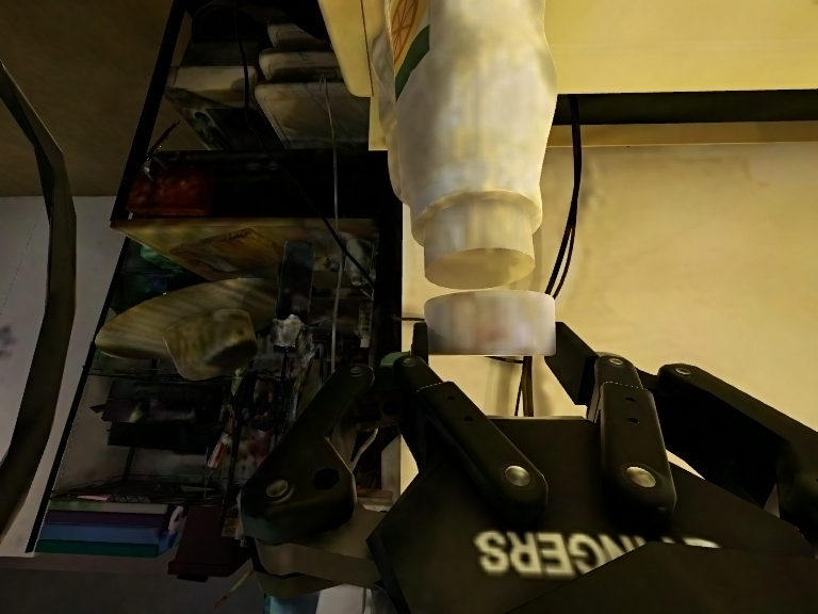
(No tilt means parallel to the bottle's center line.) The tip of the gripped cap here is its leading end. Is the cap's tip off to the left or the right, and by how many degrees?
The right, 3°

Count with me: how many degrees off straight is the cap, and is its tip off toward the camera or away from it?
7 degrees, toward the camera.

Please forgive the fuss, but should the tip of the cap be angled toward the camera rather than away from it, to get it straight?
No

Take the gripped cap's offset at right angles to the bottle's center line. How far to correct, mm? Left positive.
2.8 mm

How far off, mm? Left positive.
-2.8 mm
